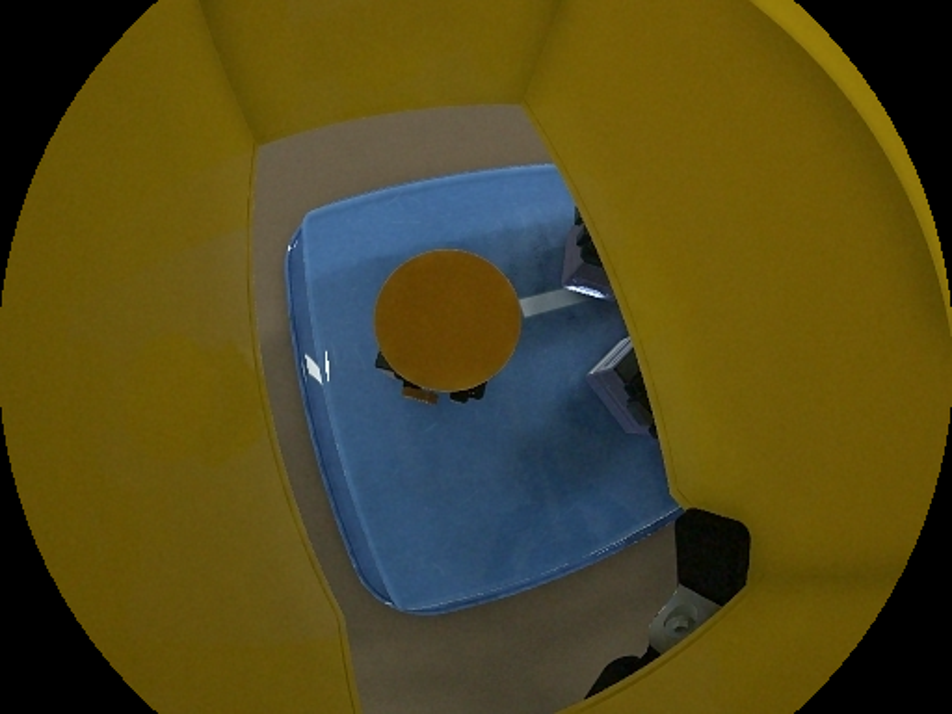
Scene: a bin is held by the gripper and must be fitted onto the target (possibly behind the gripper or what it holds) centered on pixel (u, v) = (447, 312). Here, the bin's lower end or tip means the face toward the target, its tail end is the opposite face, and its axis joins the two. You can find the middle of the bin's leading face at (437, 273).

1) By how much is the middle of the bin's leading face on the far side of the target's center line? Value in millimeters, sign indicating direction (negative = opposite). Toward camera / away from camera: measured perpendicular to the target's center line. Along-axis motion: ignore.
6
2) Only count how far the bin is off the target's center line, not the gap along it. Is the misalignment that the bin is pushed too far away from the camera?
Yes
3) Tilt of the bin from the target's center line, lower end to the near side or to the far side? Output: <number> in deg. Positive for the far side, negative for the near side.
-1
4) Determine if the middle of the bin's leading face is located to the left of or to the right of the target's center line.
left
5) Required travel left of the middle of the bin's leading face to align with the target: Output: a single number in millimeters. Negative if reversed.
-3
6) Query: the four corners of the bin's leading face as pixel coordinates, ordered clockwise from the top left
(231, 137), (536, 89), (696, 478), (303, 623)
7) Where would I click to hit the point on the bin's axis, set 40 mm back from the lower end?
(459, 140)
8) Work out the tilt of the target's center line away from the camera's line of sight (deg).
18 degrees
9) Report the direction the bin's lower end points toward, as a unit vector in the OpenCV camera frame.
[-0.17, 0.18, 0.97]
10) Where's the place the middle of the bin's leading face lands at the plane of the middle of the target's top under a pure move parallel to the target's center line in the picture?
(437, 292)
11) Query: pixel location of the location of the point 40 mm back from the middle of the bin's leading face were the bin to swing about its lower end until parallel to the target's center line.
(436, 142)
